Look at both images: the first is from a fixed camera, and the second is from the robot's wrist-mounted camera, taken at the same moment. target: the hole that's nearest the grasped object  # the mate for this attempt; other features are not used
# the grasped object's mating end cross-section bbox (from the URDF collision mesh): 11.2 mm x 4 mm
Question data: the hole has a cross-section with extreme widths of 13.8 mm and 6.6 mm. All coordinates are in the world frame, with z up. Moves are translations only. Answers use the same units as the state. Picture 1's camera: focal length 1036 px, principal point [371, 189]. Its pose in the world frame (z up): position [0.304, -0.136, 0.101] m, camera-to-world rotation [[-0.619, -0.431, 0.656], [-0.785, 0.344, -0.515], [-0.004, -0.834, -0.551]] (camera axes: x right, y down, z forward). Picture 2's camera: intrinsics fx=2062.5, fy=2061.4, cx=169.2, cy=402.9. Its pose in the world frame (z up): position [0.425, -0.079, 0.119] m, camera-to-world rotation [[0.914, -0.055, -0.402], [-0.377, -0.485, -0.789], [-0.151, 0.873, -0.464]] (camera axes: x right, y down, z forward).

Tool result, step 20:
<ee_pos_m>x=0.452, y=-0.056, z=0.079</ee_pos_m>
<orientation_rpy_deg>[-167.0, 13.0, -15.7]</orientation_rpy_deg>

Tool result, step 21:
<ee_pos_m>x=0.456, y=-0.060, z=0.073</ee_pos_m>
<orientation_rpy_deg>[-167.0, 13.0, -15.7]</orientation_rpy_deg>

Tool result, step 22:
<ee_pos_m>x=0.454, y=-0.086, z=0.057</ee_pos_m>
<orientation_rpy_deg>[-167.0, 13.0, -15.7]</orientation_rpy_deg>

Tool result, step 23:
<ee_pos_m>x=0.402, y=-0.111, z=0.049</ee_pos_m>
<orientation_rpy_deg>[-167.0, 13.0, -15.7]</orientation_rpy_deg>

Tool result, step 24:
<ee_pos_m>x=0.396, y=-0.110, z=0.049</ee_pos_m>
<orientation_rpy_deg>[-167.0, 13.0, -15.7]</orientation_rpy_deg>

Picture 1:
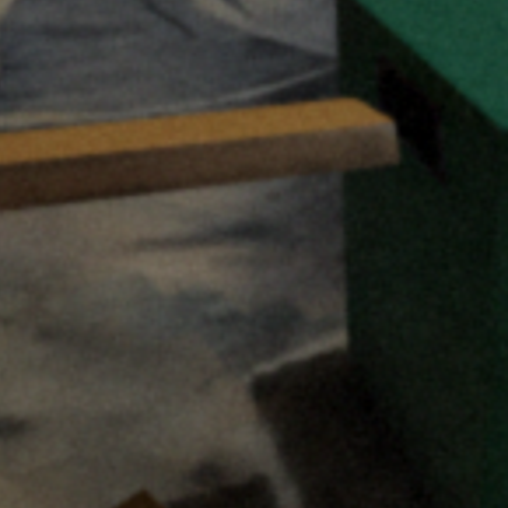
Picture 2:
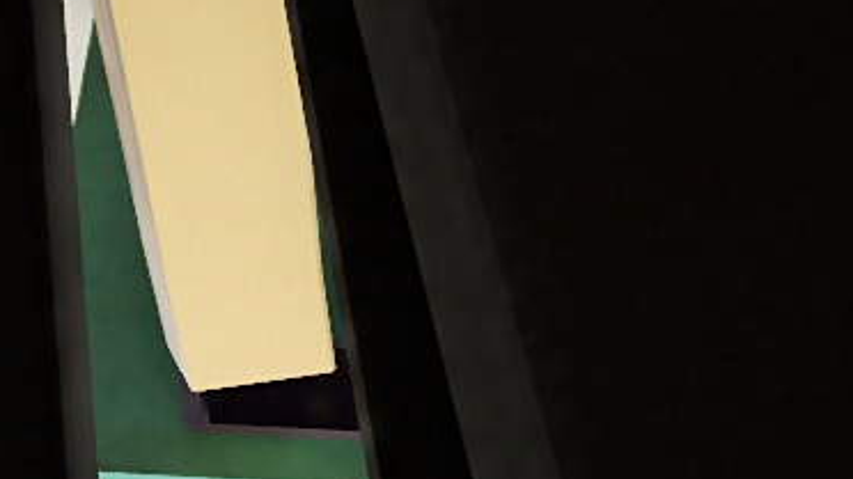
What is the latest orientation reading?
[-167.0, 13.0, -15.7]
